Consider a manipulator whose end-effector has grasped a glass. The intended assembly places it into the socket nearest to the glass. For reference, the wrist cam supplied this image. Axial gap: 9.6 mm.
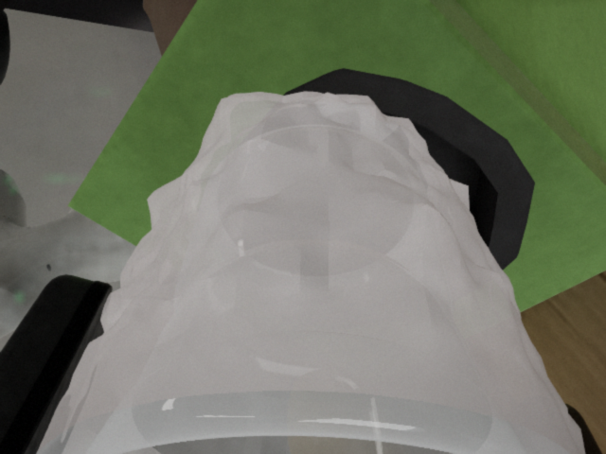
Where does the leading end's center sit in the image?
(301, 210)

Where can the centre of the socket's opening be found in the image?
(354, 232)

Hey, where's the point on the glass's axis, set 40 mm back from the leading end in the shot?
(290, 404)

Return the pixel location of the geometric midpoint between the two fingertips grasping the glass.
(314, 359)

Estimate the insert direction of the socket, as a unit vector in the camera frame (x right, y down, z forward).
[0.11, -0.65, 0.75]

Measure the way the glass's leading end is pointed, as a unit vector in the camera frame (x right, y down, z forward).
[0.03, -0.68, 0.73]

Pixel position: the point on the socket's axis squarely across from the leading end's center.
(352, 262)

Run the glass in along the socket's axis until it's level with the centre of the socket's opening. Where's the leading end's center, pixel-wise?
(306, 182)

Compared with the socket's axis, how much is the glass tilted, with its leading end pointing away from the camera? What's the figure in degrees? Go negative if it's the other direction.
-2

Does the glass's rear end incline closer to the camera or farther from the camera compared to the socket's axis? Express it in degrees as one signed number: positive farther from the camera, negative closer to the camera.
+2

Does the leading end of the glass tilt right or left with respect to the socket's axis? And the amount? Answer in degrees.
left, 5 degrees

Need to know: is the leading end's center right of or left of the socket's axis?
left

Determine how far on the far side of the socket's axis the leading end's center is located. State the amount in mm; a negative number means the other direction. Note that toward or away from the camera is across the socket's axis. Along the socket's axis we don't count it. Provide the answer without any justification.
-12.6
